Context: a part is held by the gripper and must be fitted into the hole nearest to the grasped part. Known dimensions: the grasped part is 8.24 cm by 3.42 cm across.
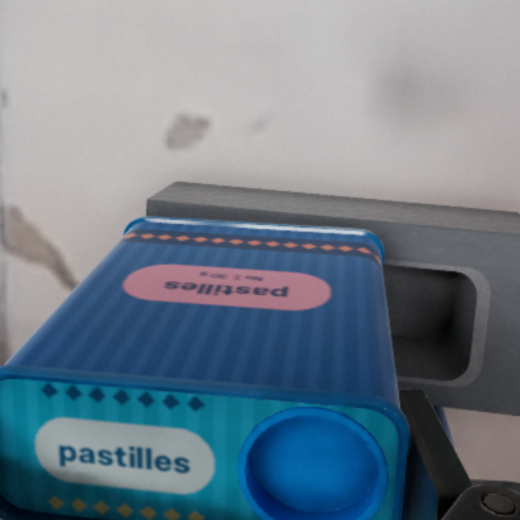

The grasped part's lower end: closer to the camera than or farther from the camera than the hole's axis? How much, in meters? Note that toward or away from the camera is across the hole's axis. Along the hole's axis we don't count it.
0.008 m closer
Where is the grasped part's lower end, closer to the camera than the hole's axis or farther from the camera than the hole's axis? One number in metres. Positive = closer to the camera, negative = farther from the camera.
0.008
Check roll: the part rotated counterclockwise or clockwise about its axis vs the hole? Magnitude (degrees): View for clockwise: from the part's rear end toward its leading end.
2° counterclockwise
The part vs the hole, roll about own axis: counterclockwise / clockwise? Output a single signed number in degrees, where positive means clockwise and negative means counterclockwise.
-2
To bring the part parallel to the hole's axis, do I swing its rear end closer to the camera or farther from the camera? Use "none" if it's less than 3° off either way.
closer
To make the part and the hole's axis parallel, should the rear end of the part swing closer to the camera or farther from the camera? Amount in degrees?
6° closer
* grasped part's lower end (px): (251, 272)
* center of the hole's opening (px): (340, 315)
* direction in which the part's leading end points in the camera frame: [0.10, -0.23, 0.97]
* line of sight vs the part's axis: 24°
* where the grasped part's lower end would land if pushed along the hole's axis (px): (253, 269)
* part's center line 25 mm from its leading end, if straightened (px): (239, 297)
